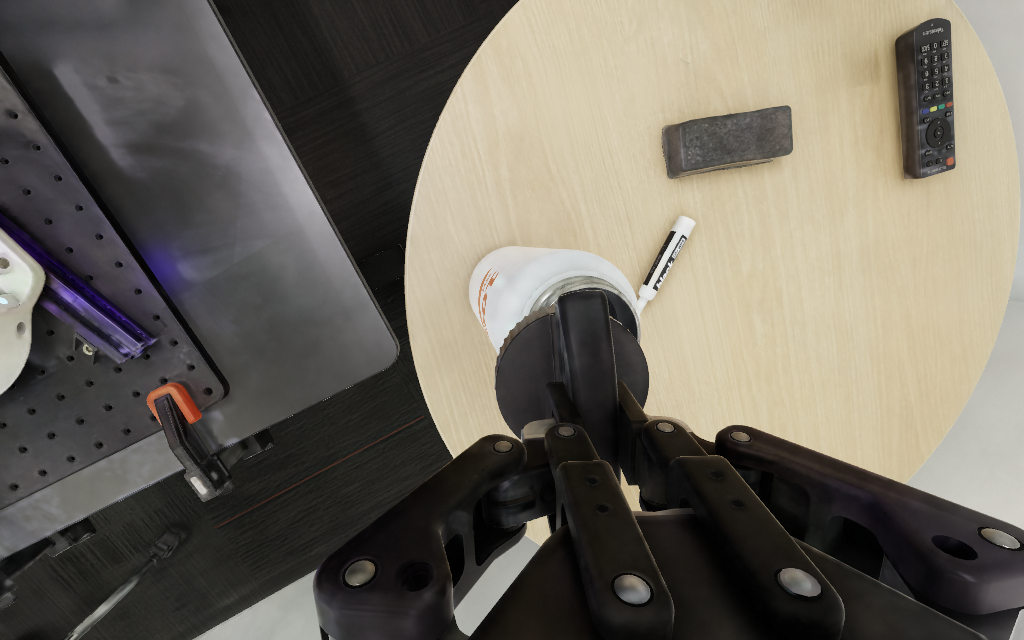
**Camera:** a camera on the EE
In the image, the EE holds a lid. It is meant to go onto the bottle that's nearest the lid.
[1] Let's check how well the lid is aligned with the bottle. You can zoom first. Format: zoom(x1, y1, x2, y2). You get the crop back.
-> zoom(400, 220, 670, 490)
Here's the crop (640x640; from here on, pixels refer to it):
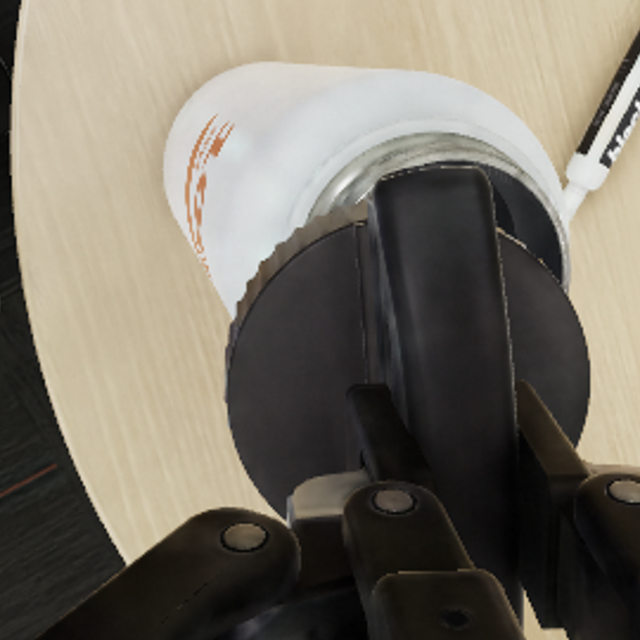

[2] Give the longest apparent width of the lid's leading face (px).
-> 333

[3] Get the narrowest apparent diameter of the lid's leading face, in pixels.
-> 314

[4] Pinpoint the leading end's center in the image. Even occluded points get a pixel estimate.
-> (391, 359)

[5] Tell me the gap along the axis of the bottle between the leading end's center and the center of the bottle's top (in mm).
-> 15.9

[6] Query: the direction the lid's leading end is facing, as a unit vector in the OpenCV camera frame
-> [-0.04, -0.18, 0.98]

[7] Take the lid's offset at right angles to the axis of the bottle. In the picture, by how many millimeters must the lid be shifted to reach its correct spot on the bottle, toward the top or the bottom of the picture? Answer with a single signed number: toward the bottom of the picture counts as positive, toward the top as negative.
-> -11.7 mm

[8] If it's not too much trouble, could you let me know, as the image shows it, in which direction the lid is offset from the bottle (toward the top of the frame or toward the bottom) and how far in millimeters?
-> Toward the bottom of the frame, 11.7 mm

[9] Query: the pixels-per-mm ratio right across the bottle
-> 4.3

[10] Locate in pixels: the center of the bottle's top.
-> (449, 282)

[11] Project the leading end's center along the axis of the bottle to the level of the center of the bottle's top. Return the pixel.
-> (369, 337)

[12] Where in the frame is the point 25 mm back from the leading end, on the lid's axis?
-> (414, 400)

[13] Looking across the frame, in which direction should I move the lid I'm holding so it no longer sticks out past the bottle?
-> To the right.
